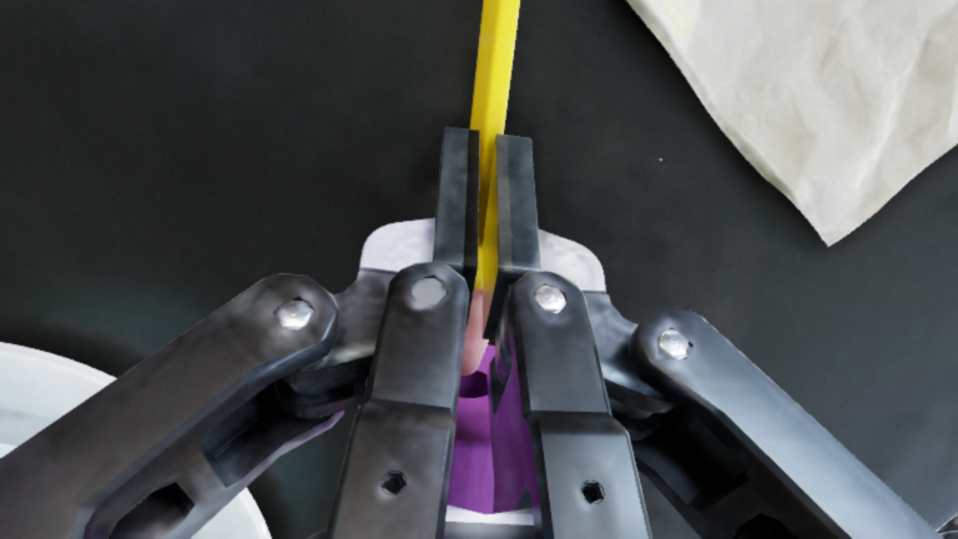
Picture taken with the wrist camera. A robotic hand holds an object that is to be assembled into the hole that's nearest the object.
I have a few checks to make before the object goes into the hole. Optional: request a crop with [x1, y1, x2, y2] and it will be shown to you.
[390, 350, 520, 480]
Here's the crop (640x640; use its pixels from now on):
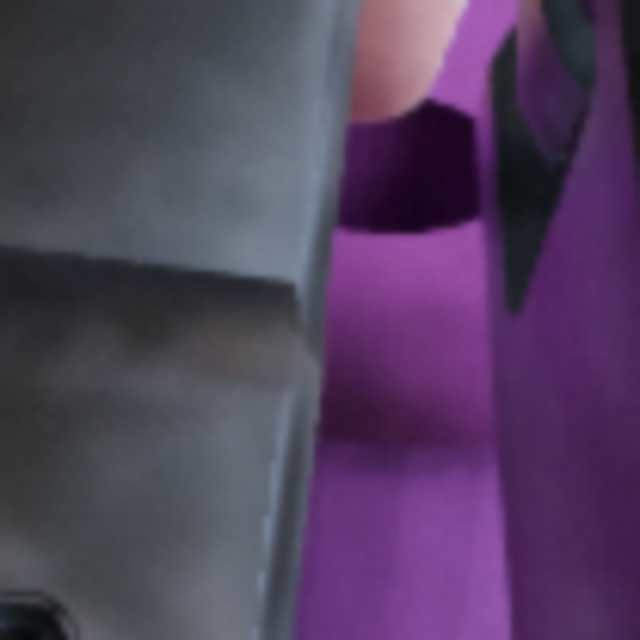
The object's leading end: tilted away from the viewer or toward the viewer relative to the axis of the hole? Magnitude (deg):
1° away
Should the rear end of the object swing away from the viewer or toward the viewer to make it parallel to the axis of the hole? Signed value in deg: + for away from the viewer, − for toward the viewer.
1
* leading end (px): [339, 101]
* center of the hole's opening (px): [366, 156]
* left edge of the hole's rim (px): [214, 138]
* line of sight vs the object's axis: 62°
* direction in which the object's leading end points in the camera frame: [-0.11, 0.95, 0.30]
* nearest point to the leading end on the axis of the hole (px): [372, 105]
